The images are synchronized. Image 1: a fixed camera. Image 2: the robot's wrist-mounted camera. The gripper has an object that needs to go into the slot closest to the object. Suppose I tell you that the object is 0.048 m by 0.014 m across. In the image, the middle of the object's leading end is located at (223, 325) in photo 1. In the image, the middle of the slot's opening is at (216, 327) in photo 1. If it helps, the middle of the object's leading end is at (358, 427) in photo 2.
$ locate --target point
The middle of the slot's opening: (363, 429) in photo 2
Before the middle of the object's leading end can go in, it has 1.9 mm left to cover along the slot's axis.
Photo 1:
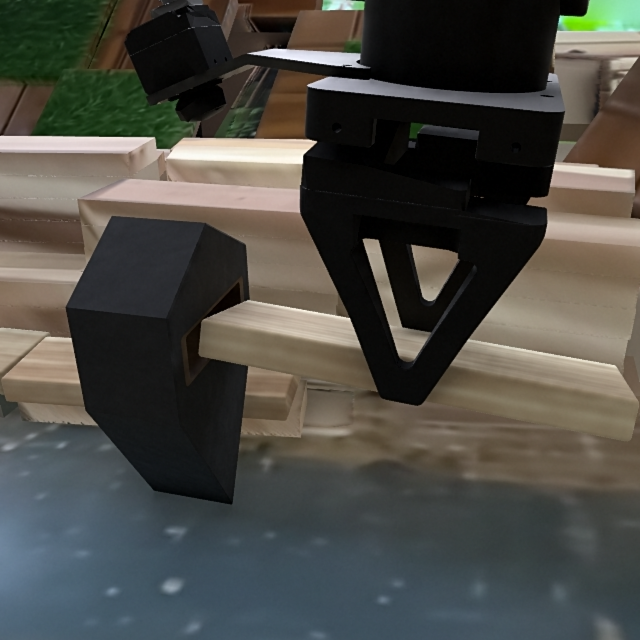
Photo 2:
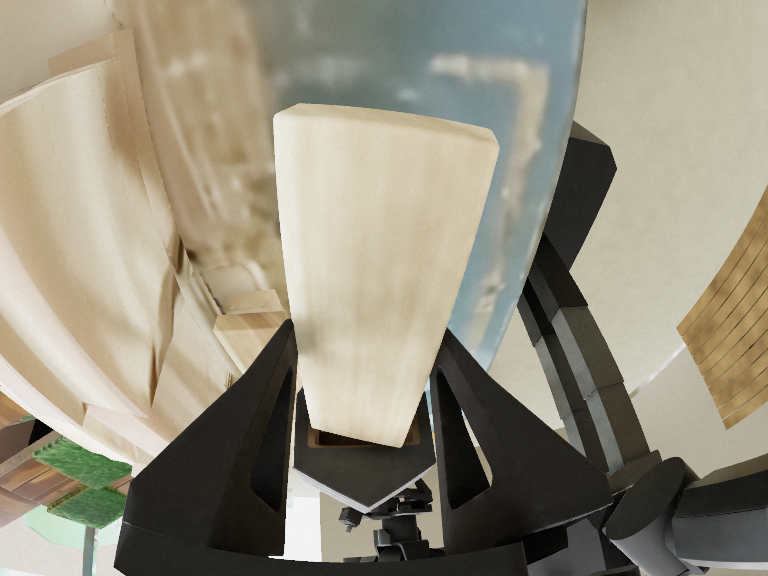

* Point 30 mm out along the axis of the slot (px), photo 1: (290, 335)
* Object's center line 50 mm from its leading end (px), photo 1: (348, 348)
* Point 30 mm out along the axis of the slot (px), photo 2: (366, 408)
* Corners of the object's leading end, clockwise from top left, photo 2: (318, 406), (405, 425), (401, 448), (310, 428)
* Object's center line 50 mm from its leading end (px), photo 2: (362, 377)
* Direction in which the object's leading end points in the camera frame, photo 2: [-0.09, 0.74, 0.66]
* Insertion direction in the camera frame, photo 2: [-0.09, 0.69, 0.72]
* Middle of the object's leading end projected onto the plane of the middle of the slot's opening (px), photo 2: (358, 428)
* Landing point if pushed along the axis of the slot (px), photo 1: (219, 325)
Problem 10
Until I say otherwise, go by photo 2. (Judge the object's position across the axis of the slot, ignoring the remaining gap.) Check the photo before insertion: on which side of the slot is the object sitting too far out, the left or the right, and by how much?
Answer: The left, 2.7 mm
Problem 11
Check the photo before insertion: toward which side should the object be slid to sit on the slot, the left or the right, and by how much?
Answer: The right, 2.7 mm
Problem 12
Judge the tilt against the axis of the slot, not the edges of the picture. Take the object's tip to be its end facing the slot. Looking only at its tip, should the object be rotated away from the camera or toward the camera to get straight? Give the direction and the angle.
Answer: Away from the camera, 4°
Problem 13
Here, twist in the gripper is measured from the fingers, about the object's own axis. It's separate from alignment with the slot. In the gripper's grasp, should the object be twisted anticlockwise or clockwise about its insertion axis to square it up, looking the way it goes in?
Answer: Anticlockwise
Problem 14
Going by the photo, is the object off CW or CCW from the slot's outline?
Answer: It's off 16° CW.
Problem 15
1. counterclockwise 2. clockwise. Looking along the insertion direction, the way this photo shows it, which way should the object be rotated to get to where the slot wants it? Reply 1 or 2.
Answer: 1
